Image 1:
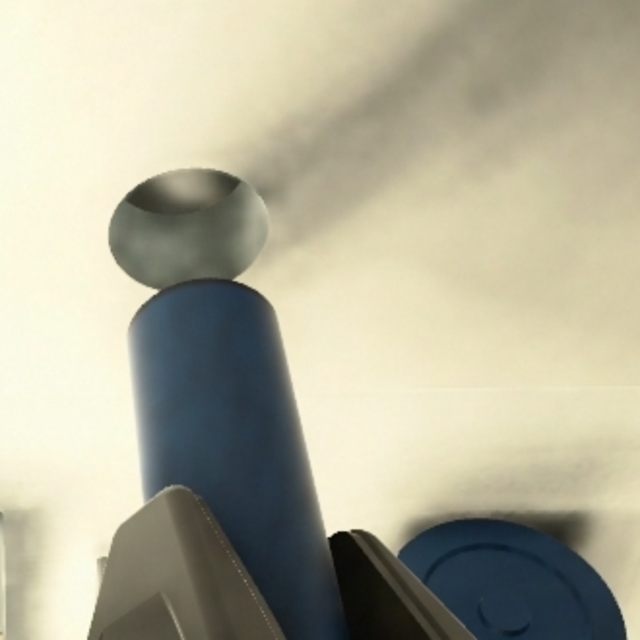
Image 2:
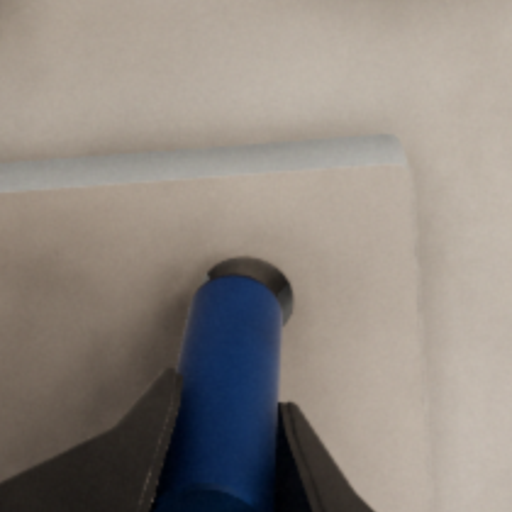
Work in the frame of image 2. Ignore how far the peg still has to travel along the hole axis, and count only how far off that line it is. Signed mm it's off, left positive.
1.4 mm
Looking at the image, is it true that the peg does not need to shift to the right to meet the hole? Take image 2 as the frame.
No
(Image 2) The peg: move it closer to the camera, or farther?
Farther
